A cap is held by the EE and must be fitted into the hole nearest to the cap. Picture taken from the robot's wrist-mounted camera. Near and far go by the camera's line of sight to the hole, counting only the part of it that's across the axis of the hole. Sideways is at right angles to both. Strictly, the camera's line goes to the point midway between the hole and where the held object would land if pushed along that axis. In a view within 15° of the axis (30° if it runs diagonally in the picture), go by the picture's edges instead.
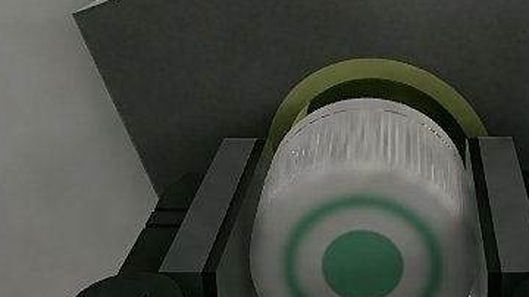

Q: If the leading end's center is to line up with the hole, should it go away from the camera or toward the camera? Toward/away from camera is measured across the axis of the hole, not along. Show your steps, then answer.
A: Leading end at (367, 188), hole at (378, 169)
Gap along the axis ≈ 12.7 mm
Pushed straight in, it lands at (384, 151)
Its miss has a component of 19.1 px toward the camera
Scale that way ≈ 5.38 px/mm
Offset = 19.1 / 5.38 = 3.6 mm
Answer: away

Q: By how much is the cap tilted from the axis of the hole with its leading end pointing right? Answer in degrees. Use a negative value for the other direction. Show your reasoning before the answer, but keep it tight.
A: Leading end at (367, 188)
10 mm back along its center line: (365, 225)
If it were straight, that would be at (352, 223)
The difference has a component of 12.7 px right
At about 7.15 px/mm, that's 12.7 / 7.15 = 1.8 mm
Its rear end leans asin(1.8 / 10) = 10° that way, so its leading end points left
Answer: -10

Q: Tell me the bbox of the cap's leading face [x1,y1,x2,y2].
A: [268, 97, 466, 273]

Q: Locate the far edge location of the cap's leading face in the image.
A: (333, 268)

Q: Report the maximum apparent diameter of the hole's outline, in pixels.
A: 195 px

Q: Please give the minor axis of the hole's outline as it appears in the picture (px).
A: 172 px

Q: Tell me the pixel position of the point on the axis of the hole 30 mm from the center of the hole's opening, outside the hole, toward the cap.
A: (333, 274)

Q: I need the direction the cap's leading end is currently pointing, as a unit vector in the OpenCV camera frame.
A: [0.02, -0.29, 0.96]

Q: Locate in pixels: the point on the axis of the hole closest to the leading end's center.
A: (361, 208)
